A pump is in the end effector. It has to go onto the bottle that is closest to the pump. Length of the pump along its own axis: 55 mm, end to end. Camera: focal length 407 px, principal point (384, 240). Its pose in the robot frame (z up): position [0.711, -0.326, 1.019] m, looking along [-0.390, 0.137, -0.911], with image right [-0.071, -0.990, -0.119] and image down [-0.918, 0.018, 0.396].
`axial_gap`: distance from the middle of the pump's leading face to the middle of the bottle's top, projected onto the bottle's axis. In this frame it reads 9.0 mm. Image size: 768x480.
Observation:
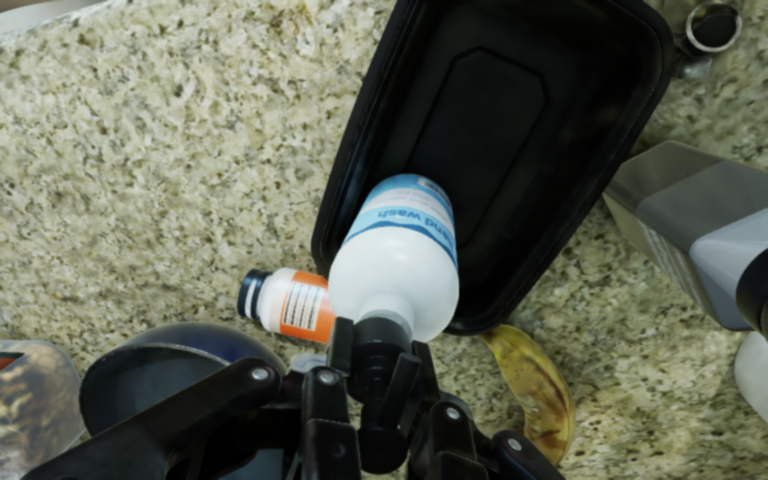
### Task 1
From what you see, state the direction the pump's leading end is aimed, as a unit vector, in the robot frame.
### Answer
[-0.11, 0.16, -0.98]
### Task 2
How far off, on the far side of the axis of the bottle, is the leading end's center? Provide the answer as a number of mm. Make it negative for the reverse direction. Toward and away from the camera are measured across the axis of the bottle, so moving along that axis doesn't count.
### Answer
1
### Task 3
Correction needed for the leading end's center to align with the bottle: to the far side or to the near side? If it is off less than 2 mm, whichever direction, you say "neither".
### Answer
neither
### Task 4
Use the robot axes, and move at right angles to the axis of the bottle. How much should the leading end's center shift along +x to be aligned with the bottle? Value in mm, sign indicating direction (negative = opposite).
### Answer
0
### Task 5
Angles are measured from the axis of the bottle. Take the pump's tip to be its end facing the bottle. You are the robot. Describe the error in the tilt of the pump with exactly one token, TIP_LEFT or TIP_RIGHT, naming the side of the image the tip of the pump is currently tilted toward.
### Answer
TIP_LEFT
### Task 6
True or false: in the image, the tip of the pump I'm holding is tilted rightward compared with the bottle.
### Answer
False
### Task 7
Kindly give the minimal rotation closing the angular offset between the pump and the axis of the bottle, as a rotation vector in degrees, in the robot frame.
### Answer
[-9, -6, 0]
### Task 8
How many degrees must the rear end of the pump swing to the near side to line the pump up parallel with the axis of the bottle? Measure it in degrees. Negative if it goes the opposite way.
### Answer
-8
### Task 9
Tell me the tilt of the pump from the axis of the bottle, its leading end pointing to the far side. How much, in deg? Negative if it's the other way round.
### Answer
8
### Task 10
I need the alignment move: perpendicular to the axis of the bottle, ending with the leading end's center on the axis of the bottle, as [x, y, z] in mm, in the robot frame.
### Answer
[0.3, -1.8, 0.0]
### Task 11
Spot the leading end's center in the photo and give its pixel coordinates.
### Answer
(376, 347)
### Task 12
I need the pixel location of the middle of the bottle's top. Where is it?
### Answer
(383, 333)
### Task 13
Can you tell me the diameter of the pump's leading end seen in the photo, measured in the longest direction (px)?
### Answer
68
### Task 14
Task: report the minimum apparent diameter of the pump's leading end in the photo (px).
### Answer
60
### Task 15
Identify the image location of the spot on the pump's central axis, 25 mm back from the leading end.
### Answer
(377, 385)
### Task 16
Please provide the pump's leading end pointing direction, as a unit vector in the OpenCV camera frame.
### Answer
[-0.03, -0.28, 0.96]
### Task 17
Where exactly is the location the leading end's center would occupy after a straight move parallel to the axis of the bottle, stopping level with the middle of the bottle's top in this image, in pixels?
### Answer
(379, 333)
